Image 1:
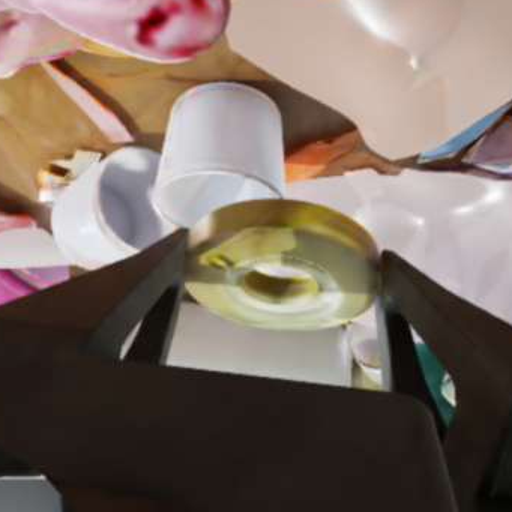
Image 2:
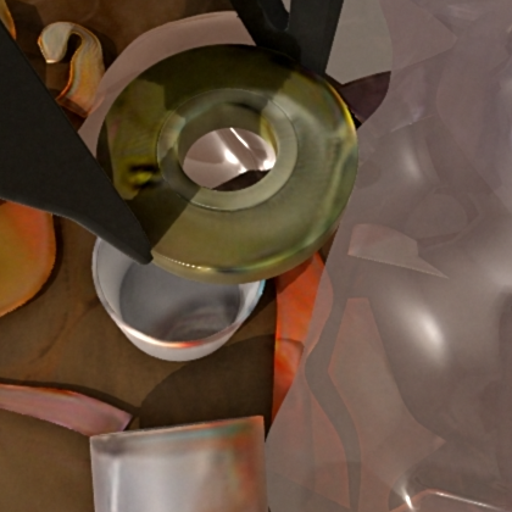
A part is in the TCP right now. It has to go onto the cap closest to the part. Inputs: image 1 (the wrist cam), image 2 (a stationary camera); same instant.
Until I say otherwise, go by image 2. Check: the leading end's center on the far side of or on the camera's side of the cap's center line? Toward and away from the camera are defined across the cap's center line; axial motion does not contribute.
far side
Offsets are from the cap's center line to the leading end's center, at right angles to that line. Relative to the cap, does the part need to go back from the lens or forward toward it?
Forward toward the lens, 18.2 mm.
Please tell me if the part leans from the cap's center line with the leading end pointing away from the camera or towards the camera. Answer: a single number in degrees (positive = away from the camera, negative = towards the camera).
-1
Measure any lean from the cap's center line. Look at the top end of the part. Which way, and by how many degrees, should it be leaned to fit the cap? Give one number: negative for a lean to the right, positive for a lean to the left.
-9°
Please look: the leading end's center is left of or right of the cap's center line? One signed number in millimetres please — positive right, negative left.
8.8
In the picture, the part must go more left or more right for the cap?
More left
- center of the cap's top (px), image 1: [219, 207]
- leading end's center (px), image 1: [281, 257]
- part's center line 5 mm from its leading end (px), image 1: [280, 272]
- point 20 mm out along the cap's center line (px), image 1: [215, 265]
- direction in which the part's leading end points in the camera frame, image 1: [0.11, -0.73, 0.68]
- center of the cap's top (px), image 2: [181, 260]
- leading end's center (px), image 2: [230, 168]
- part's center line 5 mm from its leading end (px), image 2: [228, 157]
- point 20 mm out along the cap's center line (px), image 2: [182, 231]
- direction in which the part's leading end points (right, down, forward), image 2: [-0.01, 0.36, 0.93]
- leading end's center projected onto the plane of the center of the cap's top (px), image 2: [224, 200]
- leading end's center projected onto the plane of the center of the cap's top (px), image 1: [281, 206]
